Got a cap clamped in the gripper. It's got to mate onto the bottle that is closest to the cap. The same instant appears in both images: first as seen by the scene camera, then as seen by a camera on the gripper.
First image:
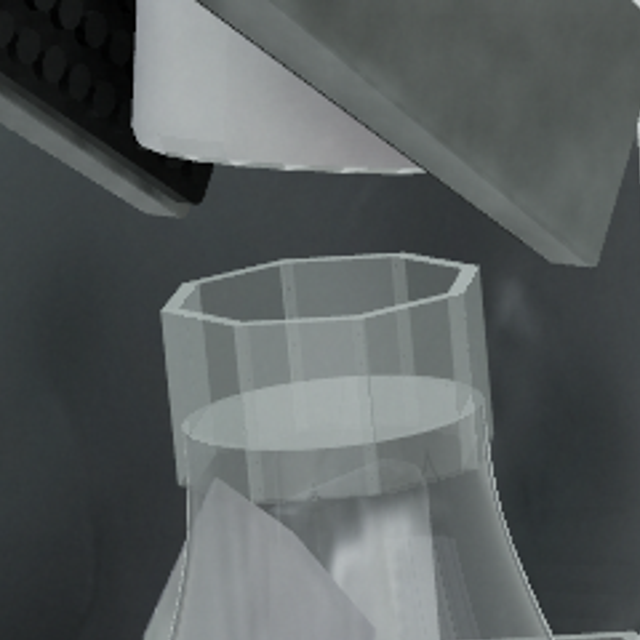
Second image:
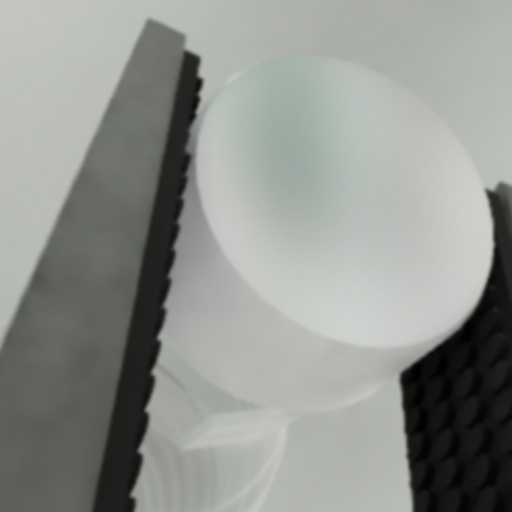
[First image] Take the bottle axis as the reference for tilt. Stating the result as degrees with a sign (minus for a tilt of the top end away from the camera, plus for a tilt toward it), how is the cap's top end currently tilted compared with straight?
-6°
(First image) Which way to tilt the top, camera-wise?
Toward the camera.
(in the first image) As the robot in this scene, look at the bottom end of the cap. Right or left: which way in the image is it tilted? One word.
left
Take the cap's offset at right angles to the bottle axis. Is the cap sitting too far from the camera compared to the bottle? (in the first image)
Yes
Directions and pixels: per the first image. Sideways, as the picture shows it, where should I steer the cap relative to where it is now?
Further left
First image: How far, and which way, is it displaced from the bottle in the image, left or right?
1.5 mm right
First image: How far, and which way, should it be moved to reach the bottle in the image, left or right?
1.5 mm left
